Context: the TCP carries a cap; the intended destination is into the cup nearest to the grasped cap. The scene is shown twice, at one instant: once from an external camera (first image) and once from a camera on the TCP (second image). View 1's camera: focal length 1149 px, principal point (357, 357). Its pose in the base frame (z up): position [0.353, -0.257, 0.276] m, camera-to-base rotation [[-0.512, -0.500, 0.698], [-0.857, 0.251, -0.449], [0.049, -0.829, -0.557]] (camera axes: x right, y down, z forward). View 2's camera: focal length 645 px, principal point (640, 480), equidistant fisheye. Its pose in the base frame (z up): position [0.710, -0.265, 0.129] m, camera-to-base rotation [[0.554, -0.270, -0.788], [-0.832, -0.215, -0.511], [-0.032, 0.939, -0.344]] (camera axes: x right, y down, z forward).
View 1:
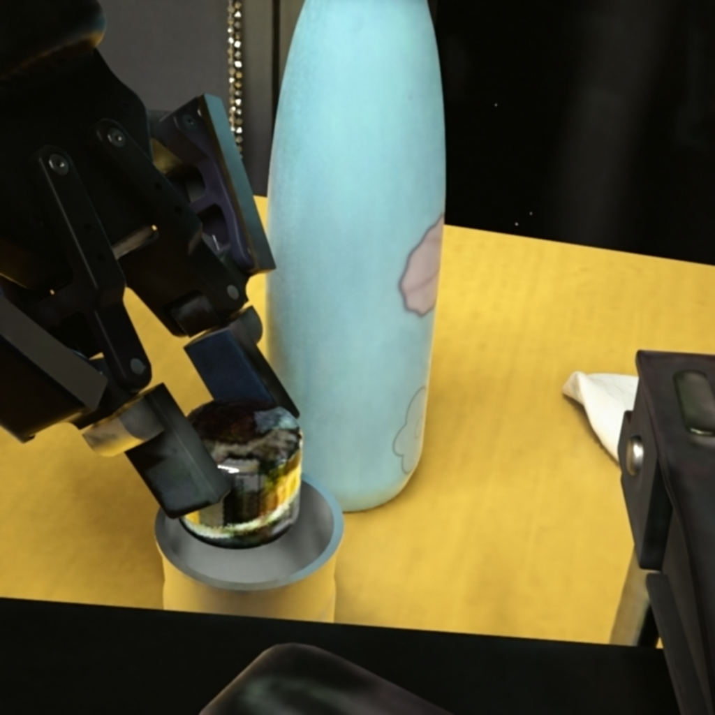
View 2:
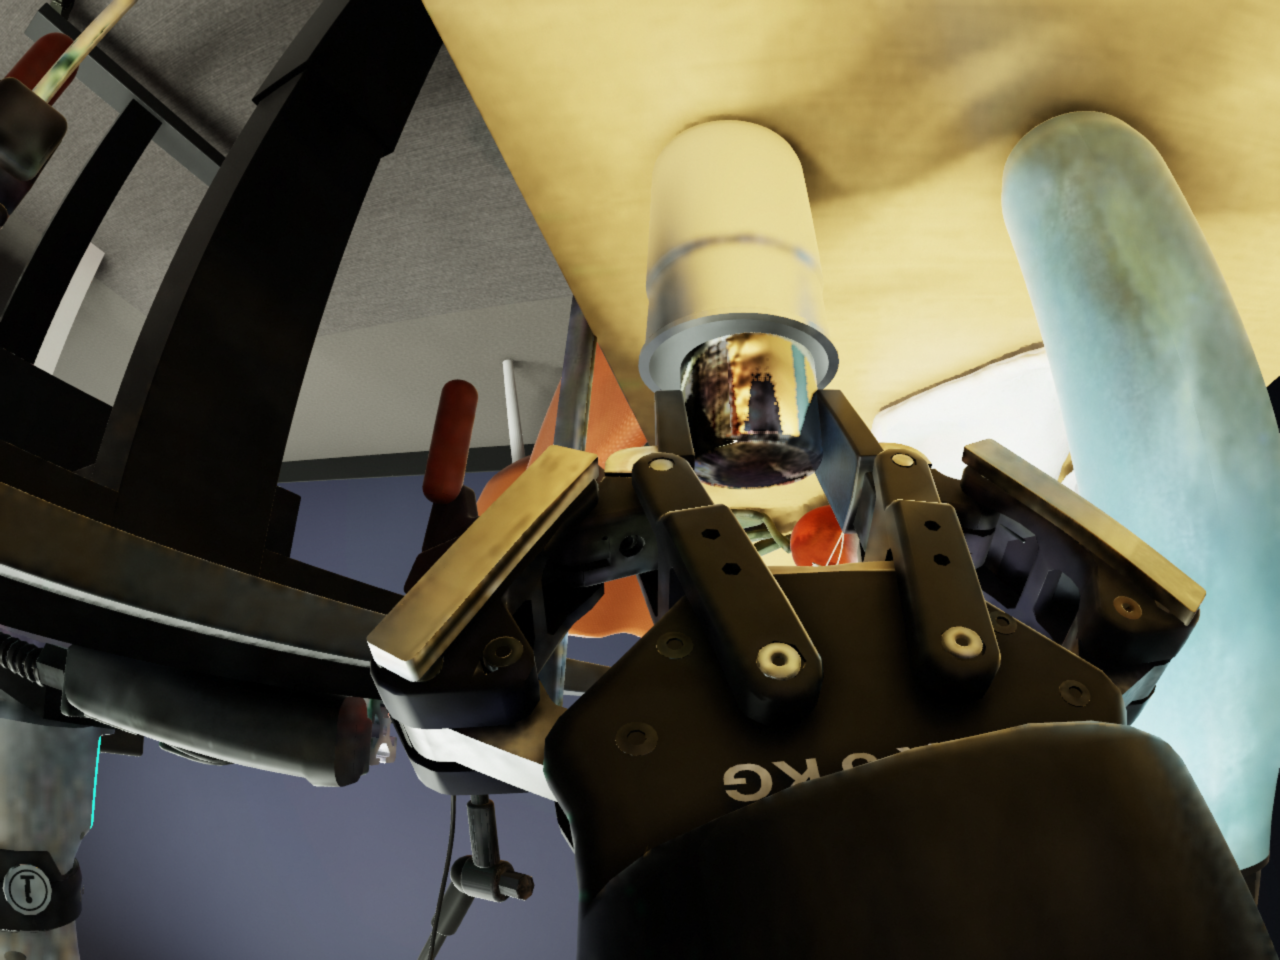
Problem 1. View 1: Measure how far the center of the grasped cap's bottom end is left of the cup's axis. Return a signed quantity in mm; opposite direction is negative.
3.6

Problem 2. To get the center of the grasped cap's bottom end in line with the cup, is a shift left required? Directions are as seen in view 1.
No

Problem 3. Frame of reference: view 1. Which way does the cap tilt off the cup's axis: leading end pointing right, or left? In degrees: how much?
0.4° left

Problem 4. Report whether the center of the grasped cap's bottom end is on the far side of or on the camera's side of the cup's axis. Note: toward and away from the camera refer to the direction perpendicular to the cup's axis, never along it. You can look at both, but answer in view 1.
Far side

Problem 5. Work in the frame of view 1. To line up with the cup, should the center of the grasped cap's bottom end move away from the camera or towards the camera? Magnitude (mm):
4.0 mm towards
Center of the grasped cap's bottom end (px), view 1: (238, 509)
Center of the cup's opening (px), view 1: (249, 524)
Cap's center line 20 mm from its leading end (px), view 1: (237, 458)
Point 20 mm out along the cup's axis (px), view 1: (249, 473)
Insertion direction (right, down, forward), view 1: [-0.05, 0.83, 0.56]
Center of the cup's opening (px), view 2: (738, 367)
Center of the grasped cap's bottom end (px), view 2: (747, 366)
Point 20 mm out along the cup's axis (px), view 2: (741, 430)
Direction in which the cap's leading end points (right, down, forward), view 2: [0.02, -0.94, 0.34]
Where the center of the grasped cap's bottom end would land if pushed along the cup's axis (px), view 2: (746, 358)
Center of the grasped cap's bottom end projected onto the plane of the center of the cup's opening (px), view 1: (238, 515)
